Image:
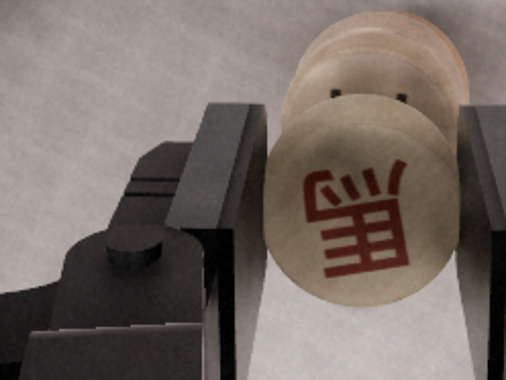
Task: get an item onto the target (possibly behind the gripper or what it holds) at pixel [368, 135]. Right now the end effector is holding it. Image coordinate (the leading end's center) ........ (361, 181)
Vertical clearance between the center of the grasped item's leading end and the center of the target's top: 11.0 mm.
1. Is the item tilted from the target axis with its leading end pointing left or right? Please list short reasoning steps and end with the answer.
Leading end at (361, 181)
10 mm back along its center line: (361, 216)
If it were straight, that would be at (353, 211)
The difference has a component of 9.6 px right
At about 8.39 px/mm, that's 9.6 / 8.39 = 1.1 mm
Its back end leans asin(1.1 / 10) = 6° that way, so its leading end points left
=> Left
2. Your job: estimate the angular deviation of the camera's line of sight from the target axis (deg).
20
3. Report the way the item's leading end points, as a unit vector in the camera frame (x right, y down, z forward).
[0.00, -0.24, 0.97]
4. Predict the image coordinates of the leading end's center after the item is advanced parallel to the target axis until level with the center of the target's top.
(370, 152)
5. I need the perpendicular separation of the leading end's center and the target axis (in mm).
2.4
